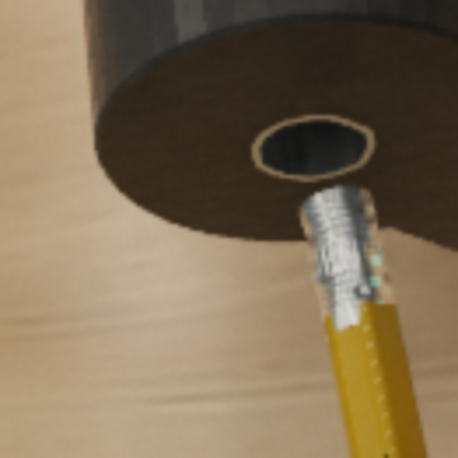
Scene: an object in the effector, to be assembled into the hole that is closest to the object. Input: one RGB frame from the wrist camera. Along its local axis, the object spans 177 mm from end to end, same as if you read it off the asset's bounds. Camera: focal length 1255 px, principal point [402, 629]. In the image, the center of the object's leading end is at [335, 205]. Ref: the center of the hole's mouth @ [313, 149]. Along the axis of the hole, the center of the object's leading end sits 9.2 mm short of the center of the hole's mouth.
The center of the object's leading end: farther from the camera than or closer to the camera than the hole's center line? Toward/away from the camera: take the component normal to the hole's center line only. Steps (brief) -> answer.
Leading end at [335, 205], hole at [313, 149]
Gap along the axis ≈ 9.2 mm
Pushed straight in, it lands at [326, 120]
Its miss has a component of 27.6 px closer to the camera
Scale that way ≈ 4.95 px/mm
Offset = 27.6 / 4.95 = 5.6 mm
So: Closer

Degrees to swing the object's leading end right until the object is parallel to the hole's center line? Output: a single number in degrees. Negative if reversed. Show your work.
Leading end at [335, 205]
20 mm back along its center line: [374, 392]
If it were straight, that would be at [356, 395]
The difference has a component of 18.1 px right
At about 10.04 px/mm, that's 18.1 / 10.04 = 1.8 mm
Its back end leans asin(1.8 / 20) = 5° that way, so its leading end points left
So: 5
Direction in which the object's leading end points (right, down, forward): [-0.20, -0.97, 0.13]
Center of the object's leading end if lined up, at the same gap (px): [322, 231]
